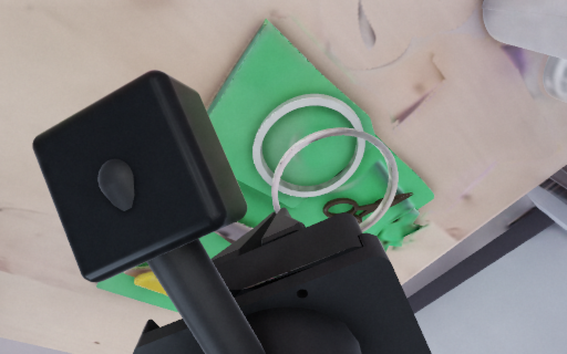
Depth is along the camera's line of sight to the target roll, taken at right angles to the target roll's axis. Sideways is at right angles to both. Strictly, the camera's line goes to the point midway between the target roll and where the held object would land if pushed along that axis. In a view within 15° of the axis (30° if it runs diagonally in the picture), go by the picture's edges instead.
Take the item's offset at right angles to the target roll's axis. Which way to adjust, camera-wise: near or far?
Near.
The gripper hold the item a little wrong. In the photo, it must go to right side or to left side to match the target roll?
Left side
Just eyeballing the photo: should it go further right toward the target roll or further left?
It should go further left.
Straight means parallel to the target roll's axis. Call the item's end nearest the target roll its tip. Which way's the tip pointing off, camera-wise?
Away from the camera.
